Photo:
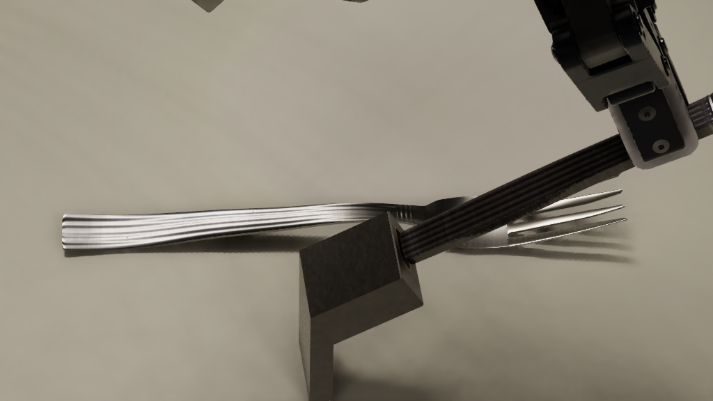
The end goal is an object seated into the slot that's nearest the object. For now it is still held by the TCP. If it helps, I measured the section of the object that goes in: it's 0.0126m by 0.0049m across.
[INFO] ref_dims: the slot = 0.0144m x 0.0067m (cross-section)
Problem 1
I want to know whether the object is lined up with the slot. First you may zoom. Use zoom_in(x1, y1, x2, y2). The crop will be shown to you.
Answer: zoom_in(360, 170, 540, 350)
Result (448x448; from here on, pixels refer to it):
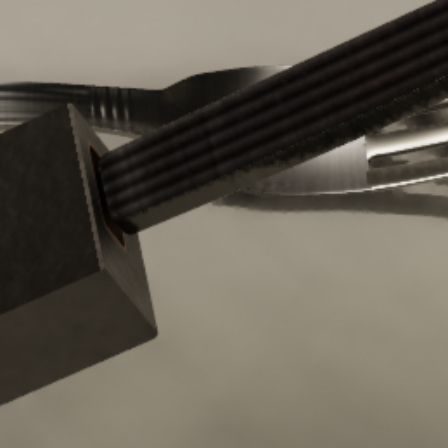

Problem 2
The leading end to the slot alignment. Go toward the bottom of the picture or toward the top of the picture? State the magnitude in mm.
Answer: Up, 0.4 mm

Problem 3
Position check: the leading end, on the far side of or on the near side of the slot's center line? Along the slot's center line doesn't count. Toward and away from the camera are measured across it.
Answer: Near side

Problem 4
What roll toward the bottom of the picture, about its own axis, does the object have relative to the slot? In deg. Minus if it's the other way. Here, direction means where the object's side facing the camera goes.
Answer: +2.8

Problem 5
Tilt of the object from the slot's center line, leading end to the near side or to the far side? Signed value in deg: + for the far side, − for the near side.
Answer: +0.4

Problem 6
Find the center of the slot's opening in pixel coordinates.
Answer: [107, 196]

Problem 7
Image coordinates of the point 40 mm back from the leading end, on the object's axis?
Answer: [383, 76]

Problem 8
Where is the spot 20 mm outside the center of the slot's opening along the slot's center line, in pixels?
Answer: [242, 136]

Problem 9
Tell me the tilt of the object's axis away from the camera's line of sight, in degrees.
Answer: 75.6°

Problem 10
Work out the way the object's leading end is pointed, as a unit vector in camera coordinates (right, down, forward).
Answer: [-0.88, 0.40, 0.26]

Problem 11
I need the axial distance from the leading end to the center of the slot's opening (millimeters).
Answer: 1.3 mm

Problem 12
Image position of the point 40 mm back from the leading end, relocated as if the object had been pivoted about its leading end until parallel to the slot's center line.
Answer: [384, 76]

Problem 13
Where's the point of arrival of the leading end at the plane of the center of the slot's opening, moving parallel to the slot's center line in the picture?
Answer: [101, 201]
